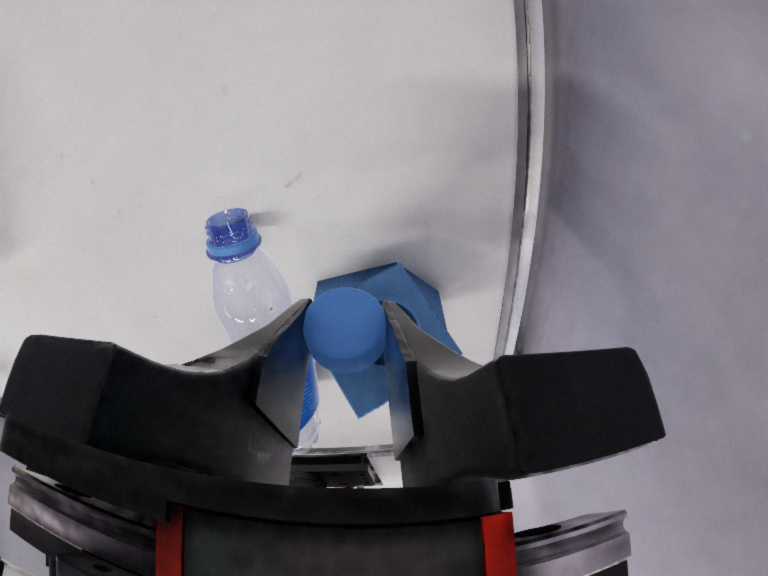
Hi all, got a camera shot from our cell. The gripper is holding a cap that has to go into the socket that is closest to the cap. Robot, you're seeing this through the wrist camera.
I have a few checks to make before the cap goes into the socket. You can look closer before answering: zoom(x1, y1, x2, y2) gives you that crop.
zoom(210, 220, 480, 490)
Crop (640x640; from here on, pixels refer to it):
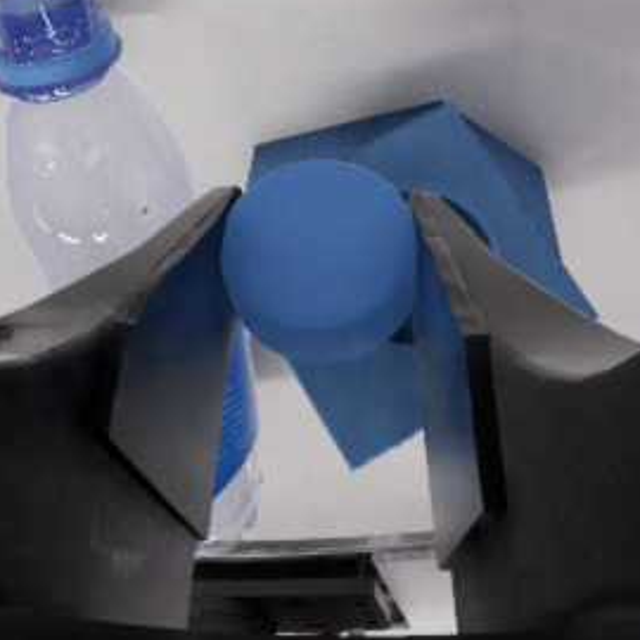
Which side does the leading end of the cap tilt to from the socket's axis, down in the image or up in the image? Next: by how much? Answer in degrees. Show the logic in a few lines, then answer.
Leading end at [324, 274]
10 mm back along its center line: [318, 246]
If it were straight, that would be at [318, 260]
The difference has a component of 14.0 px up in the image
At about 6.07 px/mm, that's 14.0 / 6.07 = 2.3 mm
Its tail end leans asin(2.3 / 10) = 13° that way, so its leading end points down in the image
Final answer: down, 13 degrees
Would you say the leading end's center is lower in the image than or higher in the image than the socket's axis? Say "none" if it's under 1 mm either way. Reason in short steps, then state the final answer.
Leading end at [324, 274], socket at [414, 260]
Gap along the axis ≈ 33.0 mm
Pushed straight in, it lands at [338, 311]
Its miss has a component of 52.3 px down in the image
Scale that way ≈ 4.61 px/mm
Offset = 52.3 / 4.61 = 11.3 mm
Final answer: lower
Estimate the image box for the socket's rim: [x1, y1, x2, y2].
[328, 180, 499, 344]
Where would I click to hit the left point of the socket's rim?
[328, 259]
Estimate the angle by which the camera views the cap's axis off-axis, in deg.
27 degrees
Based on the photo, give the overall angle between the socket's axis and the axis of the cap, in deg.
13 degrees
